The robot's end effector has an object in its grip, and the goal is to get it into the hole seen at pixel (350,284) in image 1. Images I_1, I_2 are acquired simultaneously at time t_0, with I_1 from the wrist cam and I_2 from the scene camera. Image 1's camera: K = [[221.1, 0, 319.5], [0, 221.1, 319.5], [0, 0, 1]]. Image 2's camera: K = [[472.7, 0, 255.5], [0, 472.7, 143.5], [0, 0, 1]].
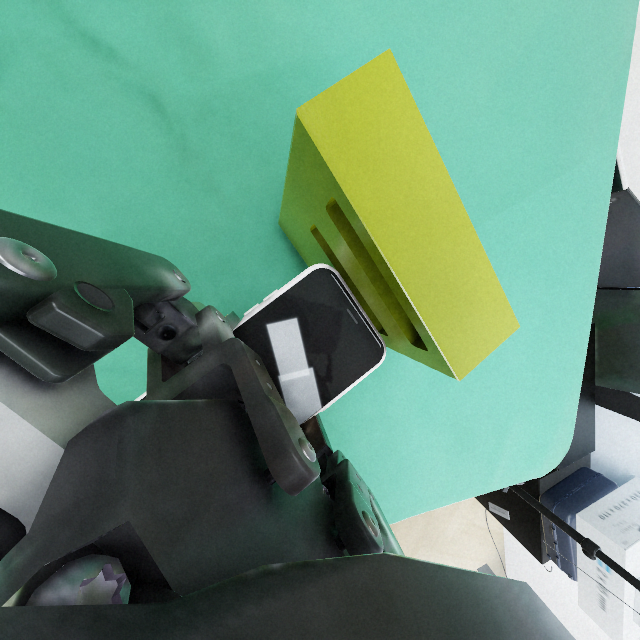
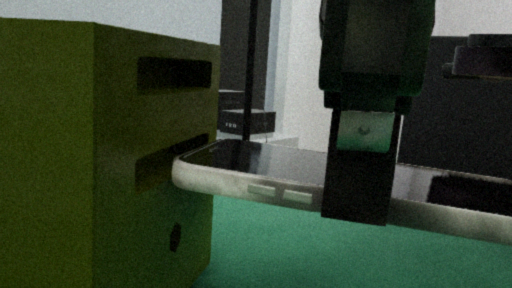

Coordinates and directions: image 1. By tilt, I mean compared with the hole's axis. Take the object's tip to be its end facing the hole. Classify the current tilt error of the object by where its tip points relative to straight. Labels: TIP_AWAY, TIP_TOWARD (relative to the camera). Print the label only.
TIP_TOWARD
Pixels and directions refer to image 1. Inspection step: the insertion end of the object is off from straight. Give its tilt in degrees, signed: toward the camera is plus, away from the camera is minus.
3°
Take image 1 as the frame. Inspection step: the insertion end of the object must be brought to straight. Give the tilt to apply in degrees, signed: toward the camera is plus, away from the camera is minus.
-3°
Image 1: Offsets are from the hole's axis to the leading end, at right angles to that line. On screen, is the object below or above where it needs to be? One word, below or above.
below
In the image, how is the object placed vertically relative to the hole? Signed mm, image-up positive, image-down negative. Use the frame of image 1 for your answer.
-14 mm
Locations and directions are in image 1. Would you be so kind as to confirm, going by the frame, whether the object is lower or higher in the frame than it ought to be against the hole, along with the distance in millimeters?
Lower, 14 mm
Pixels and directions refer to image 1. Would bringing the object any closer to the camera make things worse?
No
